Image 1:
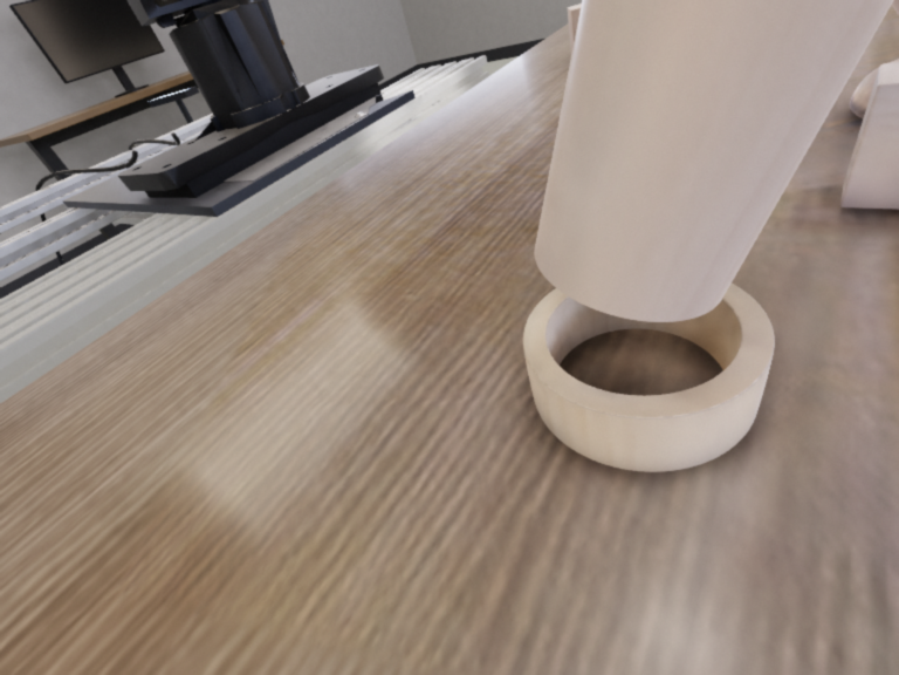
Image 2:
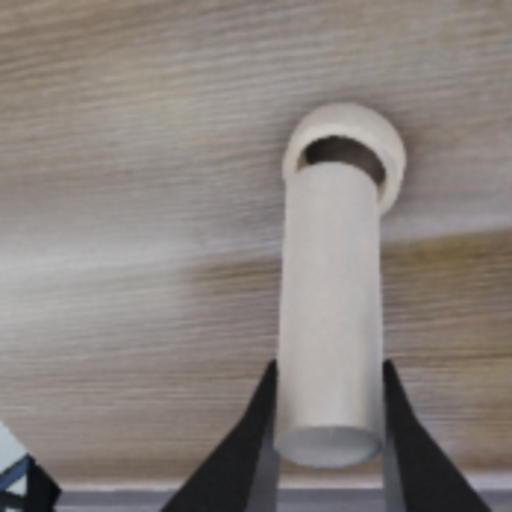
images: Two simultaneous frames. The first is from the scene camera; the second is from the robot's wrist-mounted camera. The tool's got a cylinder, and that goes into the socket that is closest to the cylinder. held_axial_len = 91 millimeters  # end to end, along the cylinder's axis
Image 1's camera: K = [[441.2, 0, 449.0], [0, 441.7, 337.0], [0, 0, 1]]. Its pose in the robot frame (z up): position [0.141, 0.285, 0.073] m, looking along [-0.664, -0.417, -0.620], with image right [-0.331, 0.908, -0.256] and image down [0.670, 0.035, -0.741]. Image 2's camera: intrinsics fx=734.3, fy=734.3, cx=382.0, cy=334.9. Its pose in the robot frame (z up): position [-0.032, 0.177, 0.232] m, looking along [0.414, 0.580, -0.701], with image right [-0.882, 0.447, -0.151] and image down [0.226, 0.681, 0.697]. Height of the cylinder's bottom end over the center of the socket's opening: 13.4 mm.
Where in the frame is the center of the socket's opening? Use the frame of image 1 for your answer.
(636, 326)
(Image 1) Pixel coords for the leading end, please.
(625, 262)
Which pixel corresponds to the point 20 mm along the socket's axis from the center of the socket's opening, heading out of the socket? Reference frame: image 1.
(637, 228)
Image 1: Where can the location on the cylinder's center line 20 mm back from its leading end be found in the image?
(670, 137)
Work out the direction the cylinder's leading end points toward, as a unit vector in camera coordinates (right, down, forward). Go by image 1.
[-0.04, 0.73, 0.68]
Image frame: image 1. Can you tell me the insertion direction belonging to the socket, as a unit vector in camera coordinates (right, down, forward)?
[0.26, 0.74, 0.62]
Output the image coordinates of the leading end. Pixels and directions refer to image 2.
(332, 194)
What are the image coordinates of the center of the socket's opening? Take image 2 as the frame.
(340, 177)
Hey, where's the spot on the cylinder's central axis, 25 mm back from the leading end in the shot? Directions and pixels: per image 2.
(331, 253)
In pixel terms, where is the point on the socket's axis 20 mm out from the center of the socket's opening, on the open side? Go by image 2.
(329, 210)
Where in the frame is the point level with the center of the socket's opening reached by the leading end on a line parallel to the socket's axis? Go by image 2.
(339, 173)
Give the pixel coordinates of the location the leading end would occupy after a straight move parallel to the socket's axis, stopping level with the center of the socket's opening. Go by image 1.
(626, 324)
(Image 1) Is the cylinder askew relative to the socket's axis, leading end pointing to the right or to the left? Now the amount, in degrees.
17° left
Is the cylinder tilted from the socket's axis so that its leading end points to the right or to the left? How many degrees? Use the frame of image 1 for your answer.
17° left
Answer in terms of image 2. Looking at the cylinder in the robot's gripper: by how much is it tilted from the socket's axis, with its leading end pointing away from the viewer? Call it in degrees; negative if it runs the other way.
-10
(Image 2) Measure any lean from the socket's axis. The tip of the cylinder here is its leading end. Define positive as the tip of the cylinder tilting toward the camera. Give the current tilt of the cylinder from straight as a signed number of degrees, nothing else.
10
